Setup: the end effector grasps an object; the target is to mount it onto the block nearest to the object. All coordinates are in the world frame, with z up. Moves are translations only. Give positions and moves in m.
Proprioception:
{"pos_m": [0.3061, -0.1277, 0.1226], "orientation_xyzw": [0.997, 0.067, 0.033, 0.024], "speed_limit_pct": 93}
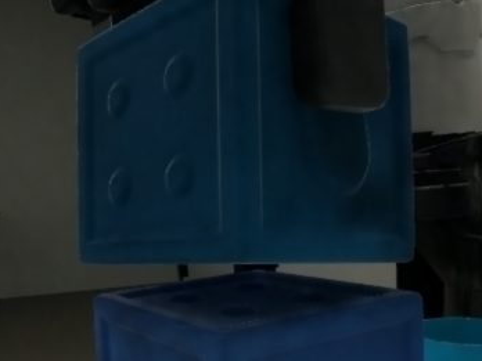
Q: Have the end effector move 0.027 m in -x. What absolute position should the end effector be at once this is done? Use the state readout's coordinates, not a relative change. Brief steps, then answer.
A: Now at [0.3061, -0.1277, 0.1226]
Move by [-0.0270, 0.0000, 0.0000]
x: 0.3061 - 0.0270 = 0.2791
y: -0.1277 + 0.0000 = -0.1277
z: 0.1226 + 0.0000 = 0.1226
Answer: [0.2791, -0.1277, 0.1226]
